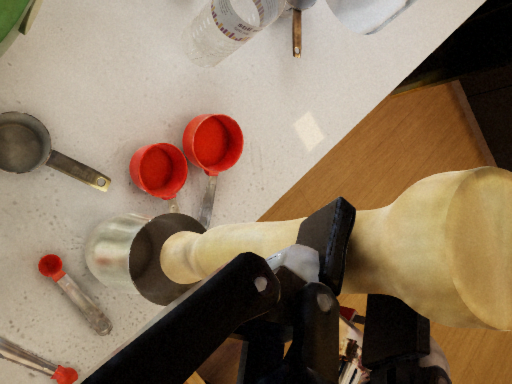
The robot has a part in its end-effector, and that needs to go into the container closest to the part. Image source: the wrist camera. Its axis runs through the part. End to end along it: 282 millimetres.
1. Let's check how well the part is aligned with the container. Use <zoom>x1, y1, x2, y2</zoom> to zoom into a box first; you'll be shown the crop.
<zoom>90, 130, 310, 350</zoom>
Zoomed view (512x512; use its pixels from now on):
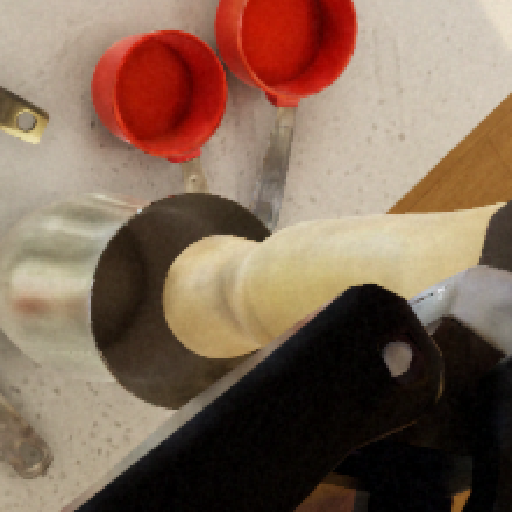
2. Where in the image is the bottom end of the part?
[221, 296]
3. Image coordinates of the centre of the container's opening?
[195, 300]
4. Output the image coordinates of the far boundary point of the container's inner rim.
[287, 314]
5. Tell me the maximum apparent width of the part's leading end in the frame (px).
121
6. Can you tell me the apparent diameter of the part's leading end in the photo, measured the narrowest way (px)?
116
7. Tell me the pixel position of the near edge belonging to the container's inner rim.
[92, 285]
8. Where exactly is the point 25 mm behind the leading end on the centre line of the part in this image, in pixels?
[241, 295]
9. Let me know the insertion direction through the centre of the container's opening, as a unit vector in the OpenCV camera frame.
[-0.55, 0.07, 0.83]
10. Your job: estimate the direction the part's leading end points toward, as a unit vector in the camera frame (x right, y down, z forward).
[-0.41, 0.14, 0.90]
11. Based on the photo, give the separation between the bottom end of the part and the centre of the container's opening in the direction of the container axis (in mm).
26.0
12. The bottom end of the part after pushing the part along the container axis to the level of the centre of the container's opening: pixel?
[192, 292]
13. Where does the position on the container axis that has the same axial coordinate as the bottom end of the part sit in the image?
[224, 305]
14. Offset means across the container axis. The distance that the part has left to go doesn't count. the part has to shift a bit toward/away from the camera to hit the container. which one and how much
away, 1.6 mm
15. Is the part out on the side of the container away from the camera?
No
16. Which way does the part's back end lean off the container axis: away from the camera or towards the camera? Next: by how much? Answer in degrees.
10 deg towards
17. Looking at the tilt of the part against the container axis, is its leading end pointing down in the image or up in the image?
Down
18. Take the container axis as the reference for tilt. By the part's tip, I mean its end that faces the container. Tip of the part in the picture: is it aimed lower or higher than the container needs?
lower
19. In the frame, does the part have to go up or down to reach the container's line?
It has to go down in the frame.
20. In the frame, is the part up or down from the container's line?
It's up from the line in the frame.
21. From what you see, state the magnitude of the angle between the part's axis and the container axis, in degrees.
10
